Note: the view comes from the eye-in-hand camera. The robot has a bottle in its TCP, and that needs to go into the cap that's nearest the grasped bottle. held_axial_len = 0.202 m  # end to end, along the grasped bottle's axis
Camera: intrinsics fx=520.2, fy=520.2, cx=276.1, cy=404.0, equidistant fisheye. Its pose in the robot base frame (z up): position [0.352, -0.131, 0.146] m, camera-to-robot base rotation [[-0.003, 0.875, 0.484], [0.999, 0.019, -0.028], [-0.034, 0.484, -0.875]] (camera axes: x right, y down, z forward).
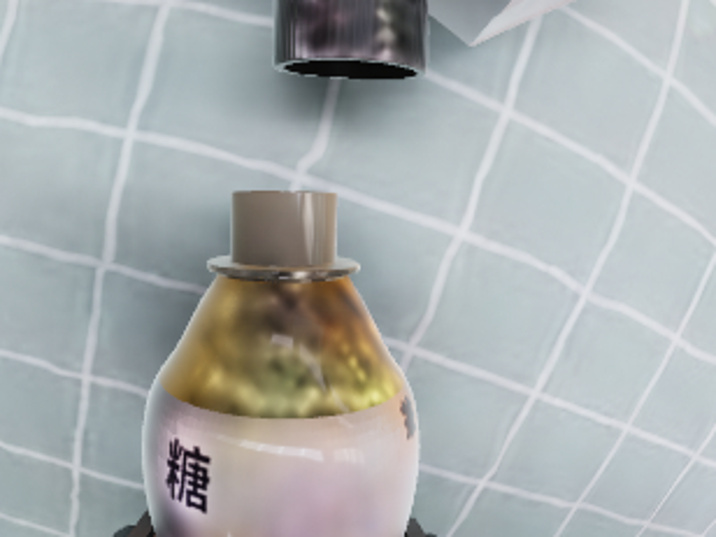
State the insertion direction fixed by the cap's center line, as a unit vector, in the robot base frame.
[-1.00, 0.00, 0.00]
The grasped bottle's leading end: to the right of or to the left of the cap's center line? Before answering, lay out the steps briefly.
Leading end at (284, 191), cap at (350, 69)
Gap along the axis ≈ 26.6 mm
Pushed straight in, it lands at (284, 65)
Its miss has a component of 65.6 px to the left
Scale that way ≈ 4.97 px/mm
Offset = 65.6 / 4.97 = 13.2 mm
Final answer: left
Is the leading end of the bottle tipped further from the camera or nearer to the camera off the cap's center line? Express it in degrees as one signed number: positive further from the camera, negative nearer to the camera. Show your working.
Leading end at (284, 191)
50 mm back along its center line: (282, 414)
If it were straight, that would be at (282, 404)
The difference has a component of 11.3 px nearer to the camera
At about 2.11 px/mm, that's 11.3 / 2.11 = 5.4 mm
Its back end leans asin(5.4 / 50) = 6° that way, so its leading end points further from the camera
Final answer: 6
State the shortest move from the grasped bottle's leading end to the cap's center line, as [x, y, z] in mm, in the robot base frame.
[0.0, 13.3, -3.8]
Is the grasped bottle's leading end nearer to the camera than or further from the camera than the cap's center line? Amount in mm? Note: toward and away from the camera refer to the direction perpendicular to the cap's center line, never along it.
Can't tell exactly from this view: somewhere between 17.0 mm nearer and 2.0 mm nearer. A closer look or another angle would help.
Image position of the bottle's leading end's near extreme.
(280, 190)
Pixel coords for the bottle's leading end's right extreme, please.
(337, 192)
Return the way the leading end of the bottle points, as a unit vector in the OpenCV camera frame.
[0.00, -0.92, -0.39]
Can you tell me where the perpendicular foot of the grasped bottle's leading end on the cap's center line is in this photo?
(347, 191)
